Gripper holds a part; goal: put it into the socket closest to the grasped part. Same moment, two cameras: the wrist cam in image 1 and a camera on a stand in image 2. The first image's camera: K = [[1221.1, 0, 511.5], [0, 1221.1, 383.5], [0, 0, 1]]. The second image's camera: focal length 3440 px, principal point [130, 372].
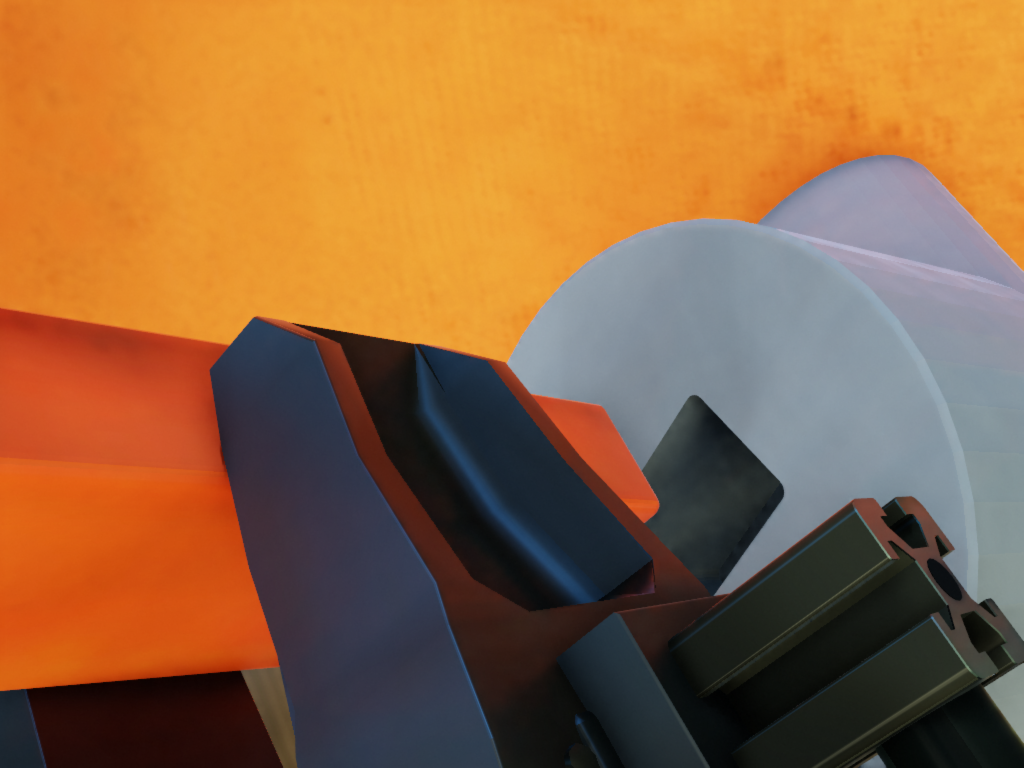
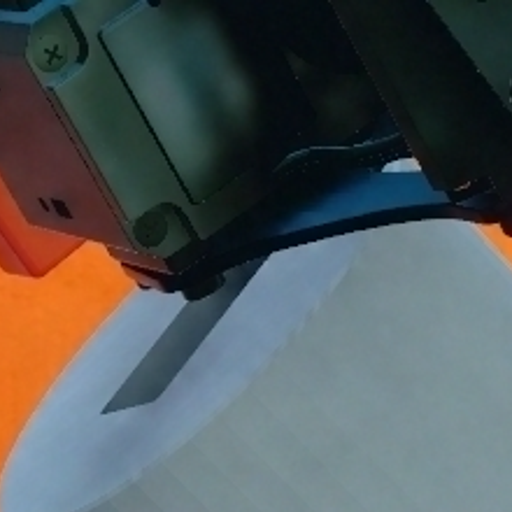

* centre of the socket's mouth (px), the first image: [669, 541]
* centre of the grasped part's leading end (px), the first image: [548, 529]
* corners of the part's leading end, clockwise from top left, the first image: [444, 549], [605, 401], [668, 507], [494, 652]
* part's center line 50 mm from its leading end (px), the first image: [179, 518]
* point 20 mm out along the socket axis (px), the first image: [554, 545]
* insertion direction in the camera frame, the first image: [0.75, 0.06, 0.65]
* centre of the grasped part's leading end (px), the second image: [96, 219]
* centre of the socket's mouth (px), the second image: [190, 326]
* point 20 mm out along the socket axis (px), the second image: [98, 233]
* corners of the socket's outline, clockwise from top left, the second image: [222, 256], [284, 236], [156, 401], [97, 416]
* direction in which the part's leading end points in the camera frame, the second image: [0.56, 0.78, 0.29]
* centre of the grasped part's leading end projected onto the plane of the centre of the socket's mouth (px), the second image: [194, 319]
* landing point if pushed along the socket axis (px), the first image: [673, 526]
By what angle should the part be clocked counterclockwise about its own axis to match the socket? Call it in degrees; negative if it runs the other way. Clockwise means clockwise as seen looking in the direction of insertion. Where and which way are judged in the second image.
12.6
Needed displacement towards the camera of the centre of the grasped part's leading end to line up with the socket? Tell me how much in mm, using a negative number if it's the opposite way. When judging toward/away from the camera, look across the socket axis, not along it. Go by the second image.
1
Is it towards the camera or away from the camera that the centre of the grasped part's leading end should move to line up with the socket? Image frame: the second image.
towards
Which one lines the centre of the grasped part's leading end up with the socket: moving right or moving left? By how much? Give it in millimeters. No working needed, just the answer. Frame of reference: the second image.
left, 1 mm
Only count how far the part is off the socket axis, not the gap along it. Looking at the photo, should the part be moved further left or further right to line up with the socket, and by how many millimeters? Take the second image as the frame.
Further left, 1 mm
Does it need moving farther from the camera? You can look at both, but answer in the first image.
Yes.
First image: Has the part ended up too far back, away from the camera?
No
